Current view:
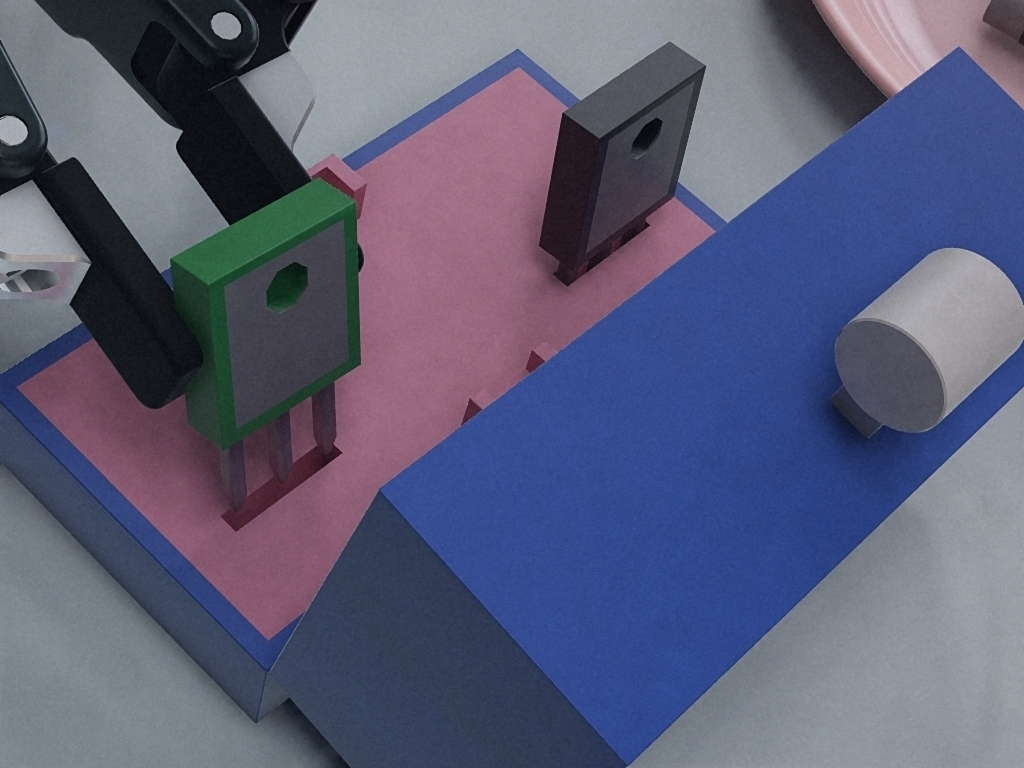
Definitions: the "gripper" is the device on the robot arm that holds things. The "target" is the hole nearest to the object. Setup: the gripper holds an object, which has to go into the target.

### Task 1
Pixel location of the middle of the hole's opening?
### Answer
(282, 484)

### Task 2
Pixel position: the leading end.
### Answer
(282, 481)

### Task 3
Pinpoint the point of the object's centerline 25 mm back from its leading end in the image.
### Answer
(274, 371)

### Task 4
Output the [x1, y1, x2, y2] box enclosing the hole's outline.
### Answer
[224, 442, 339, 527]

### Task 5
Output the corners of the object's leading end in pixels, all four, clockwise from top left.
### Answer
(229, 510), (325, 447), (333, 453), (236, 515)

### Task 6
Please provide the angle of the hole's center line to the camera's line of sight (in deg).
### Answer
32

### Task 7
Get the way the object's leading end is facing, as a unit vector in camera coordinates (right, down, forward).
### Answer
[-0.03, 0.74, 0.67]

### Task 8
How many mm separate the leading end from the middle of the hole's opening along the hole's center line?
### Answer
1.4 mm

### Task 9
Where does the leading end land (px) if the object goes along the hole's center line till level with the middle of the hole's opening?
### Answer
(281, 485)

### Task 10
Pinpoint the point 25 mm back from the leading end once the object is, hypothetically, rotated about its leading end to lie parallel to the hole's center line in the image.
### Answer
(297, 398)

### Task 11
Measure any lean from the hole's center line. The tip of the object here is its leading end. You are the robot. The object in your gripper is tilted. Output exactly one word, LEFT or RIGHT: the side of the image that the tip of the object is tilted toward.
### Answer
RIGHT

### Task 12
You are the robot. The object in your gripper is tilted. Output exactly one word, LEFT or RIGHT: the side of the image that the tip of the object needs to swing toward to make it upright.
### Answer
LEFT

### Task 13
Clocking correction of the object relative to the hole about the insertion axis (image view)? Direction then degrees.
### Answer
CCW 2 deg

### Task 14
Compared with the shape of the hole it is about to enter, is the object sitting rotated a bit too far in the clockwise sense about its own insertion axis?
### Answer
Yes

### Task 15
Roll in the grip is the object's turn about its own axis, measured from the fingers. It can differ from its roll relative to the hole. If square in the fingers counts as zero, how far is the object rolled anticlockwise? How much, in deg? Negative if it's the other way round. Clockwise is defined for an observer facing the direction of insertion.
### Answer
1

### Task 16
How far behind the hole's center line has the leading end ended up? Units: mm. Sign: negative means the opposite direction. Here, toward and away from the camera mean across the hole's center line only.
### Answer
-0.3

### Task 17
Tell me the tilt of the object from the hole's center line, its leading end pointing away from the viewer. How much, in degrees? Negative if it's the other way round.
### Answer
-12
